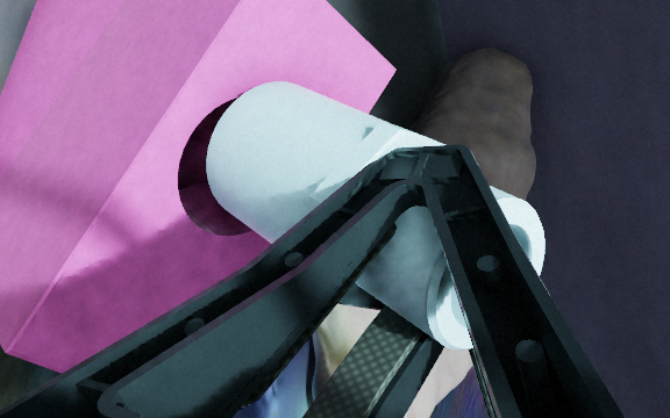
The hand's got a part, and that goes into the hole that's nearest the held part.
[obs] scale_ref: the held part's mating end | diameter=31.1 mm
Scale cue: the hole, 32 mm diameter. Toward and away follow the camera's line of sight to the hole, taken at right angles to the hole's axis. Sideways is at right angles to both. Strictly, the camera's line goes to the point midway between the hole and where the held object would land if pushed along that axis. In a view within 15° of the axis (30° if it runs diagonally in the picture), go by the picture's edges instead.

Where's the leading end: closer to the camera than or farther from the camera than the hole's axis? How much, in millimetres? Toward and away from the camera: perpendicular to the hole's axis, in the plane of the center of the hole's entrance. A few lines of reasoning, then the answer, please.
Leading end at (268, 150), hole at (243, 166)
Gap along the axis ≈ 2.4 mm
Pushed straight in, it lands at (262, 147)
Its miss has a component of 6.4 px farther from the camera
Scale that way ≈ 3.6 px/mm
Offset = 6.4 / 3.6 = 1.8 mm
Answer: 1.8 mm farther

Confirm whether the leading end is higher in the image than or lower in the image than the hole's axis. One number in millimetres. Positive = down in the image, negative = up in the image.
-5.6

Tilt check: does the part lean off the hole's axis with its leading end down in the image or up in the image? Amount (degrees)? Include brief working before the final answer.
Leading end at (268, 150)
30 mm back along its center line: (358, 202)
If it were straight, that would be at (359, 200)
The difference has a component of 1.6 px down in the image
At about 5.44 px/mm, that's 1.6 / 5.44 = 0.3 mm
Its tail end leans asin(0.3 / 30) = 1° that way, so its leading end points up in the image
Answer: 1 degree up
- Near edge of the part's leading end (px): (217, 120)
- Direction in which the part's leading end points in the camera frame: [-0.52, -0.28, 0.81]
